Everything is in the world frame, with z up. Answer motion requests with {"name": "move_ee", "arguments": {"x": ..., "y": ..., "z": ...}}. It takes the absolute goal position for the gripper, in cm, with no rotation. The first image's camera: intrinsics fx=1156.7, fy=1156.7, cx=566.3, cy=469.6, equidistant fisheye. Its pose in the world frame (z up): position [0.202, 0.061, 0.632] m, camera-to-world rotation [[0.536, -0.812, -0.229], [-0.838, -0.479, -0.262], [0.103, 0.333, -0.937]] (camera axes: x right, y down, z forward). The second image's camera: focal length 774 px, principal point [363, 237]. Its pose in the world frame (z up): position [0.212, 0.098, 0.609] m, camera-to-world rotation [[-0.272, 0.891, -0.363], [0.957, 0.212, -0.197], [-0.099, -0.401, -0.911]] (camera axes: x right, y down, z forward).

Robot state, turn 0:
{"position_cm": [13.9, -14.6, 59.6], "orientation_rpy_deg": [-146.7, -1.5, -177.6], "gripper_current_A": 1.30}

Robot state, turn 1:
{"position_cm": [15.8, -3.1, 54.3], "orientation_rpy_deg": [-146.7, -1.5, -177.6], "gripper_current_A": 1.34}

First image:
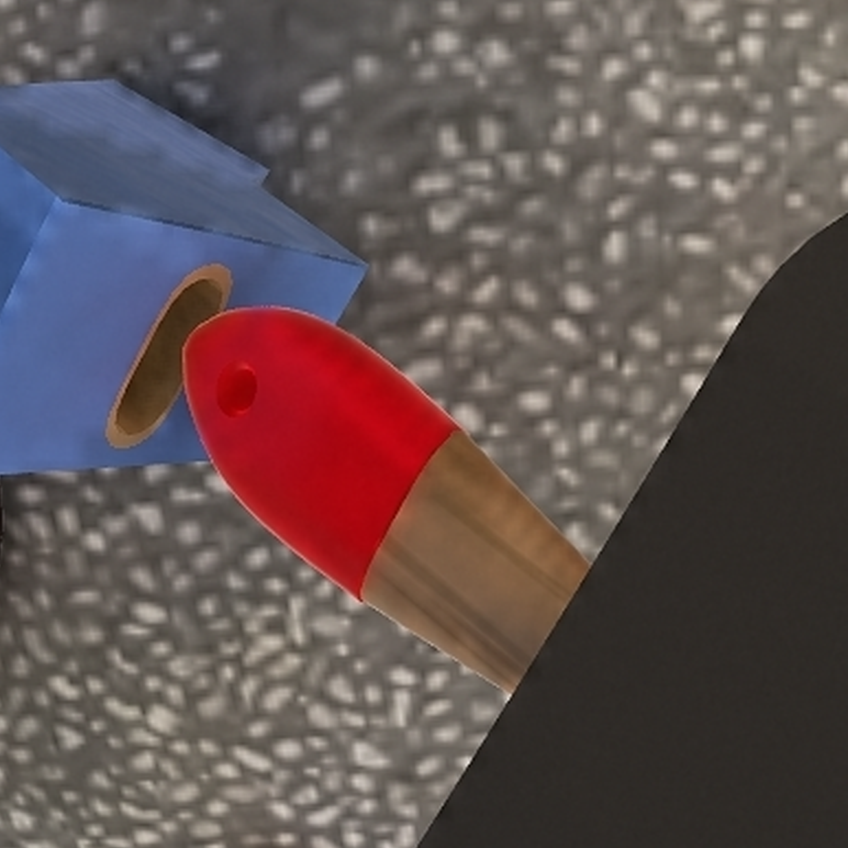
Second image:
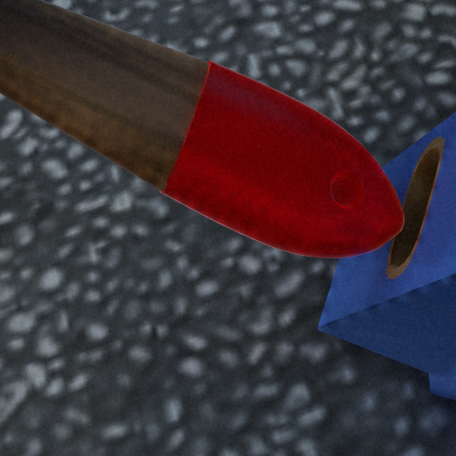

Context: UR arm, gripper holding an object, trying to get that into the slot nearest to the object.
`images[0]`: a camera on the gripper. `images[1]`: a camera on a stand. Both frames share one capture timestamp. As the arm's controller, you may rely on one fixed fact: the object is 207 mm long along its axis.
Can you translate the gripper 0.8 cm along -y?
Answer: {"name": "move_ee", "arguments": {"x": 15.8, "y": -3.9, "z": 54.3}}
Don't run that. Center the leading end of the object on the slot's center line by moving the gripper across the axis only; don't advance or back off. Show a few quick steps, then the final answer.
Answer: Now at [15.8, -3.1, 54.3]
Move by [-0.4, 0.2, 0.3]
x: 15.8 - 0.4 = 15.4
y: -3.1 + 0.2 = -2.9
z: 54.3 + 0.3 = 54.6
Final answer: {"name": "move_ee", "arguments": {"x": 15.4, "y": -2.9, "z": 54.6}}
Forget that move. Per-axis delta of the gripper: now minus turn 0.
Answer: [1.9, 11.5, -5.3]
